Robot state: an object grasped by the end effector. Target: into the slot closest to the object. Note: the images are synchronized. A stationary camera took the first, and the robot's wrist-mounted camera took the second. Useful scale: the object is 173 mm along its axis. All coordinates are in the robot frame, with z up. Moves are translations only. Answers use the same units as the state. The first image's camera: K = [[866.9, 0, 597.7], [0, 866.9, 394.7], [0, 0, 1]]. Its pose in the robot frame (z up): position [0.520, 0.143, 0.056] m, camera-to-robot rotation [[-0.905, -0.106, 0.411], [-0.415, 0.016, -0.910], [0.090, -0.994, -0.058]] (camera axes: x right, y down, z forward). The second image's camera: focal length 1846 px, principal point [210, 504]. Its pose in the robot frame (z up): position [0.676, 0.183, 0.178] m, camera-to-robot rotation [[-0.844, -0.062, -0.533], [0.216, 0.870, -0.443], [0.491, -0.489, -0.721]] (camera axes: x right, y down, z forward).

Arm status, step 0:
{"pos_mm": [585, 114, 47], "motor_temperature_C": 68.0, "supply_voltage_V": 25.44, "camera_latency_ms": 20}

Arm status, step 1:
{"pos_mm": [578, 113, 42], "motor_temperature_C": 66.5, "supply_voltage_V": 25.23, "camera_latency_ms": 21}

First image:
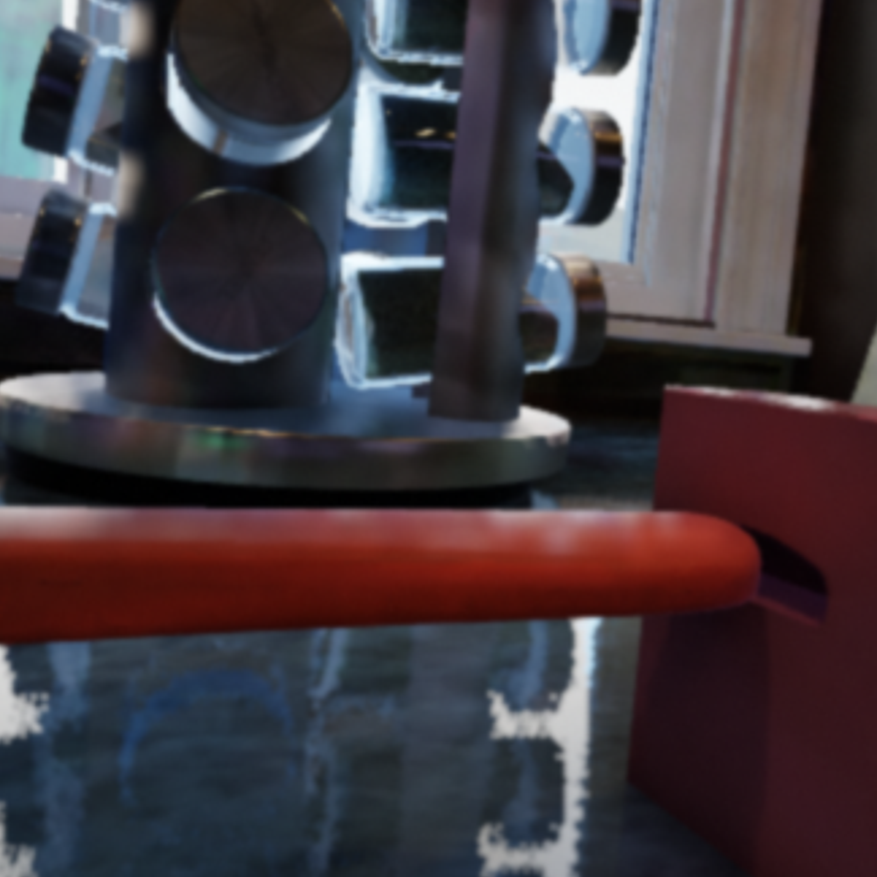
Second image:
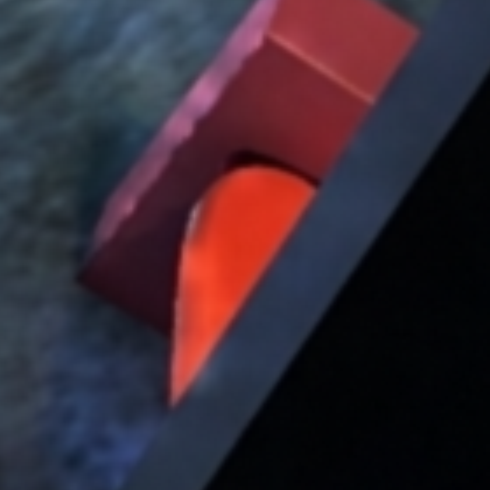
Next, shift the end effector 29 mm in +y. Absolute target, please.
[578, 142, 42]
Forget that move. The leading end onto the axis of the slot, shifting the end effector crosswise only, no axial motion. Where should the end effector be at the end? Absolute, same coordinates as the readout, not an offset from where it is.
[576, 114, 41]
